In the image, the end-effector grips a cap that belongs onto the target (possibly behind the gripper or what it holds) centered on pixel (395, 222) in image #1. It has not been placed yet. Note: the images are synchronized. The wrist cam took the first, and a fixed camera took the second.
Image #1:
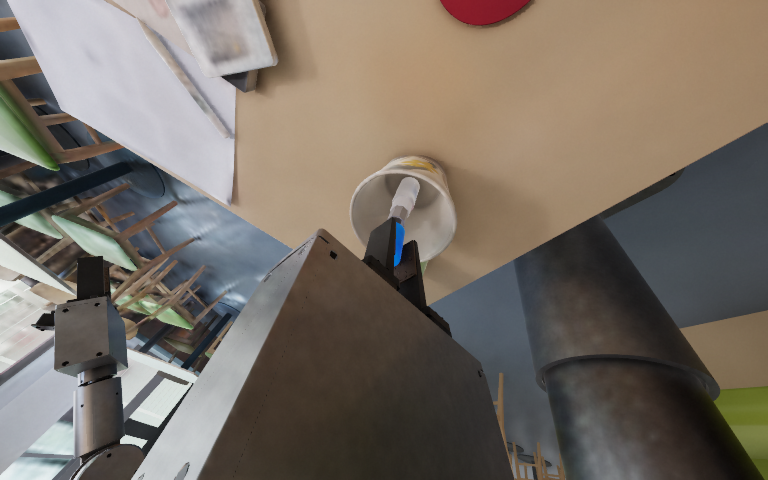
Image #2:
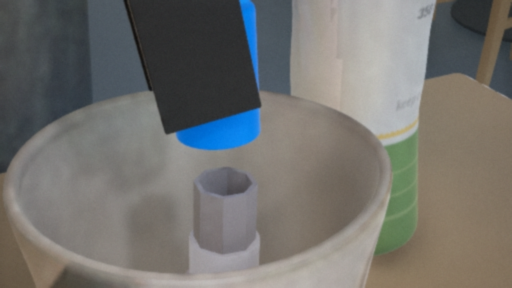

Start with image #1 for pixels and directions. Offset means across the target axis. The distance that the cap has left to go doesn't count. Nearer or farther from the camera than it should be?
nearer
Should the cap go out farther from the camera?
Yes
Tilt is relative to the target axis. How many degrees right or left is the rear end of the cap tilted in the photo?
5° right.
